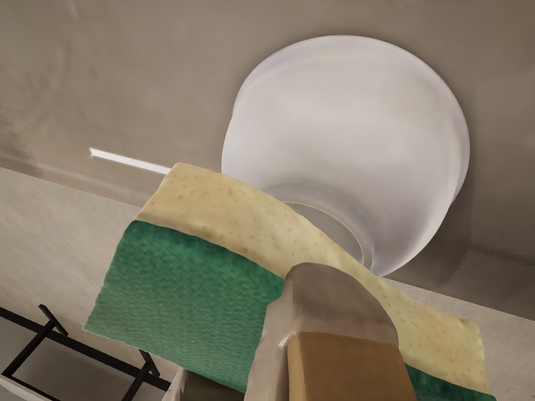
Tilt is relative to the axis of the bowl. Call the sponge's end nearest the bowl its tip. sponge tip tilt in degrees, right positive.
-9

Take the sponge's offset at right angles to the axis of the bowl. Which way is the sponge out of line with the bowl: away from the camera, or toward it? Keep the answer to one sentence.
It is out of line toward the camera.

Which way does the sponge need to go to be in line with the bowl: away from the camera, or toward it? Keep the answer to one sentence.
It needs to go away from the camera.

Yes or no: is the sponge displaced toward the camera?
Yes
